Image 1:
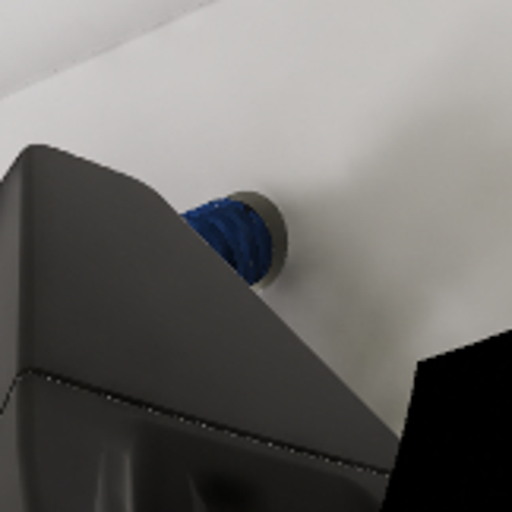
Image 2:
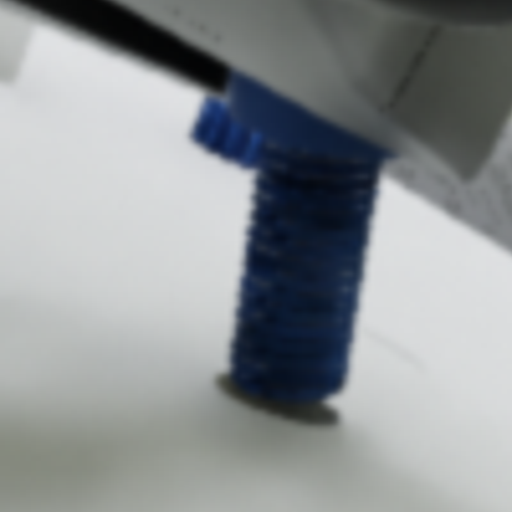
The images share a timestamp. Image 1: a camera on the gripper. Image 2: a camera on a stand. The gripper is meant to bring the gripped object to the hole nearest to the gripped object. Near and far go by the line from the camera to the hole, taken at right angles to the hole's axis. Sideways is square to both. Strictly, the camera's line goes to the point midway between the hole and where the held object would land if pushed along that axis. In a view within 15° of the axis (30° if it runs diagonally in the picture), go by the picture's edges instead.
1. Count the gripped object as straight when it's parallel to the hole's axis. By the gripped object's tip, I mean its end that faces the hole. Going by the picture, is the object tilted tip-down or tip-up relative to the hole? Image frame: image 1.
tip-up
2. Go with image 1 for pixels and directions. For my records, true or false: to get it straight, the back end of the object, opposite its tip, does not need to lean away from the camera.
False
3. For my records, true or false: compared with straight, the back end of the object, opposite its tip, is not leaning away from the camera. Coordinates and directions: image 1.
True
